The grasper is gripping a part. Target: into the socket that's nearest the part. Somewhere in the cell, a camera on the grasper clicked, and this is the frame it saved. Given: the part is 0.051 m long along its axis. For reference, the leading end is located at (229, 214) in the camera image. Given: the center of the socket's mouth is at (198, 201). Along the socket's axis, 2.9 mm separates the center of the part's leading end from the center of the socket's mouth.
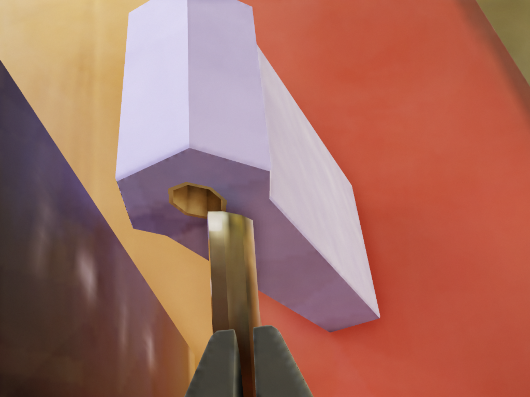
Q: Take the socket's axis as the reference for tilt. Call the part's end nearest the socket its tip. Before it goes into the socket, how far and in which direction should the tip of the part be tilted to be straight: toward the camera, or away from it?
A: 18° away from the camera
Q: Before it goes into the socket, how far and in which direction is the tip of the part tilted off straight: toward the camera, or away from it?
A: 18° toward the camera
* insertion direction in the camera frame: [-0.09, -0.81, 0.57]
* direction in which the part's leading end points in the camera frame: [-0.08, -0.95, 0.29]
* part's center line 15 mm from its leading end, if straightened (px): (234, 297)
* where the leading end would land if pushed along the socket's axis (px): (228, 200)
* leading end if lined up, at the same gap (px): (198, 216)
